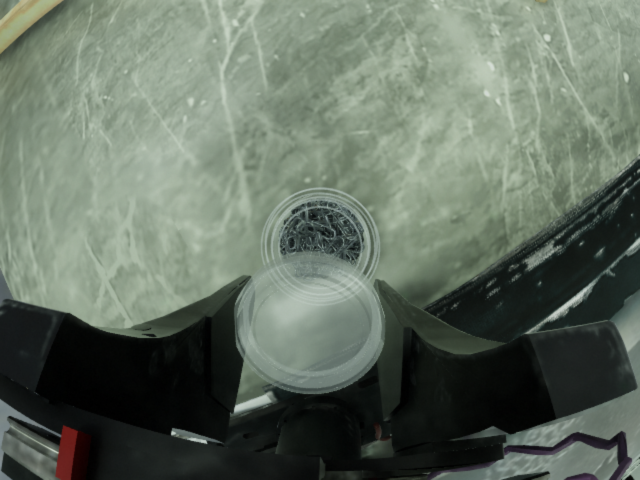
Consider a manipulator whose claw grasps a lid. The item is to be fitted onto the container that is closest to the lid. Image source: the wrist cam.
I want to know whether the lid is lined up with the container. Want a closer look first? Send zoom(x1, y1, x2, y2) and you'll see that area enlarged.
zoom(150, 150, 450, 450)
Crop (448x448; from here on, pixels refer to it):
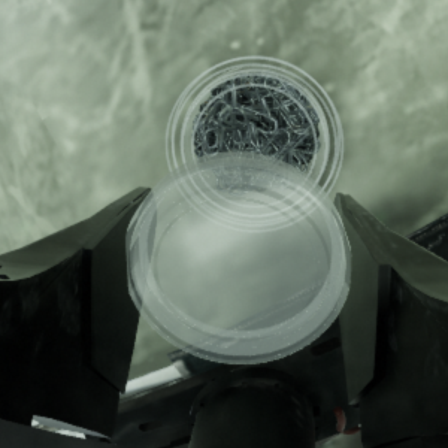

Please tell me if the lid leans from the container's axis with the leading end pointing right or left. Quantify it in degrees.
0°

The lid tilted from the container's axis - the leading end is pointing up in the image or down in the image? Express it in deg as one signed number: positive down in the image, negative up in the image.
-4

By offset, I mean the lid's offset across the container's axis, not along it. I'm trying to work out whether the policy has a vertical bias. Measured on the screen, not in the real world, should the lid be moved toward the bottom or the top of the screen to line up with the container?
Top

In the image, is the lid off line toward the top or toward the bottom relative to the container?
Toward the bottom
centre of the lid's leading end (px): (238, 254)
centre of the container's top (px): (253, 147)
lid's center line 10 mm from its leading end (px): (235, 272)
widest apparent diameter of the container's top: 148 px
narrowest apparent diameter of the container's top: 144 px
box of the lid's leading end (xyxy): [133, 150, 345, 340]
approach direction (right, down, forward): [0.04, -0.15, 0.99]
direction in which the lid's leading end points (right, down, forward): [0.04, -0.21, 0.98]

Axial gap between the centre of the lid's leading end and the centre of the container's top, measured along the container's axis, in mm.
Can't tell exactly when looking along the axis: probably 30 to 46 mm. A side view would settle it.
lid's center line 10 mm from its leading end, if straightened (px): (235, 270)
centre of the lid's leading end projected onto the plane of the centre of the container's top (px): (245, 216)
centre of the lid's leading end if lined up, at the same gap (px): (249, 170)
